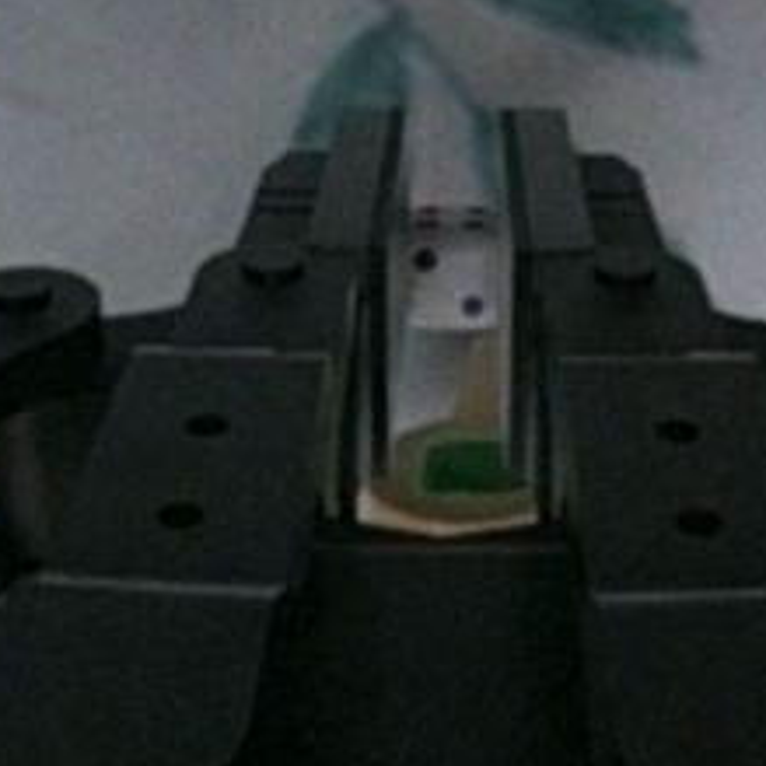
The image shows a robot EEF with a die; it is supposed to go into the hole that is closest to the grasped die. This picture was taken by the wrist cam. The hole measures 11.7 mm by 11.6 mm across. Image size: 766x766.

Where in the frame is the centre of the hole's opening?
x=477, y=466

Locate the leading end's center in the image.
x=451, y=315

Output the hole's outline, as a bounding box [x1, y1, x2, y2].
[418, 438, 533, 495]

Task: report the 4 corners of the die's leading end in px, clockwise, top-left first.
x=404, y=297, x=501, y=299, x=500, y=334, x=397, y=332

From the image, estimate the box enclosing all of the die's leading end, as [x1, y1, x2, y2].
[397, 297, 501, 334]

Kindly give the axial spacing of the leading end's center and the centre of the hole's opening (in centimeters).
1.58 cm

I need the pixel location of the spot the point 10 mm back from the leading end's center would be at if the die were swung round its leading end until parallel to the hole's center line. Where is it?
x=443, y=227

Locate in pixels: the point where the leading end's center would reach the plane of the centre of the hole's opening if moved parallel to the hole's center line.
x=462, y=446

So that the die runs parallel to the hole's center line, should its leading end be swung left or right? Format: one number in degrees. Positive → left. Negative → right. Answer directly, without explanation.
-5

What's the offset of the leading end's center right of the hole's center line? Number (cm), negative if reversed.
-0.15

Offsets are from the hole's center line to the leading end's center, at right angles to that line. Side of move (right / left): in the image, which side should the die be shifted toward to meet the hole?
Right

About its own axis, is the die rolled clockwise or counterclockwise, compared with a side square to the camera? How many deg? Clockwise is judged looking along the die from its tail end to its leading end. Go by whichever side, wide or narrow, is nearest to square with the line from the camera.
clockwise, 2°

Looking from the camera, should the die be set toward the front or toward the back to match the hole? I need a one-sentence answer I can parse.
It should be set toward the front.

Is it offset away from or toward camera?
Away

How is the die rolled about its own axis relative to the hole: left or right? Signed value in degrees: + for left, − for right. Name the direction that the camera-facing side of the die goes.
-2

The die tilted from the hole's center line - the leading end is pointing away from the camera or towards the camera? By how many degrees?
towards, 3°

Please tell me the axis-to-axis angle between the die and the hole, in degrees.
6°
